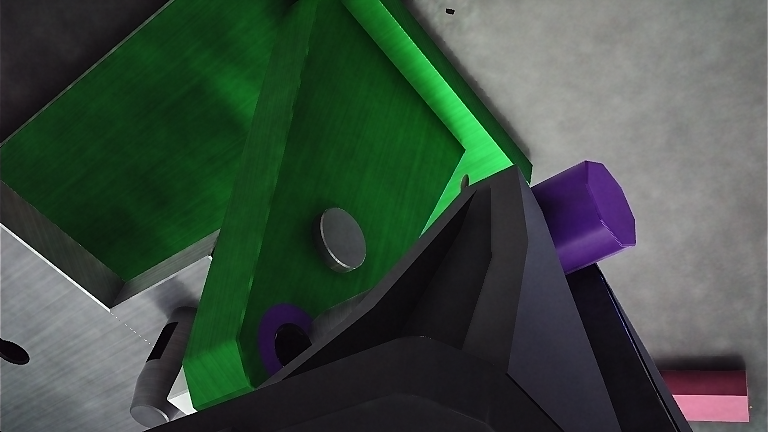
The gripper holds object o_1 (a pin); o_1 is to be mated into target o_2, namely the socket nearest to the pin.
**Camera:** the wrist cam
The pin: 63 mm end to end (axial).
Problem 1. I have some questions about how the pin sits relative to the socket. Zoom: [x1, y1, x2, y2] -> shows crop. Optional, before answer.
[250, 280, 360, 390]
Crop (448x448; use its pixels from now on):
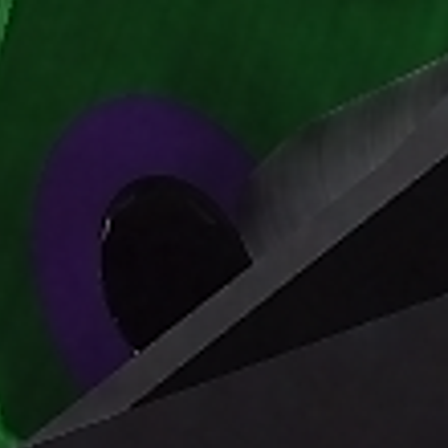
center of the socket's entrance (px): (178, 282)
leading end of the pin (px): (277, 231)
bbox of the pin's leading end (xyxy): [226, 164, 327, 299]
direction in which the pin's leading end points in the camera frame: [-0.75, 0.40, 0.54]
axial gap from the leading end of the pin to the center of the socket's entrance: 3 mm
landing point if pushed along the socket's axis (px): (238, 248)
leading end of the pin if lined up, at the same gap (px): (218, 264)
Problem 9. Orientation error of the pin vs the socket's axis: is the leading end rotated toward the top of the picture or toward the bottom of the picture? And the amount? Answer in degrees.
down, 0.3°
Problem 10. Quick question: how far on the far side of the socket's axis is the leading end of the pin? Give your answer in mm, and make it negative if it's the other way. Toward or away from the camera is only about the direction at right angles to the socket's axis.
+5
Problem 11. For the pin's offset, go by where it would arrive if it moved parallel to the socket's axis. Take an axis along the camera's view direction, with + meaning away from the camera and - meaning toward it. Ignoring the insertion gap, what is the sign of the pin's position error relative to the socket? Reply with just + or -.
+
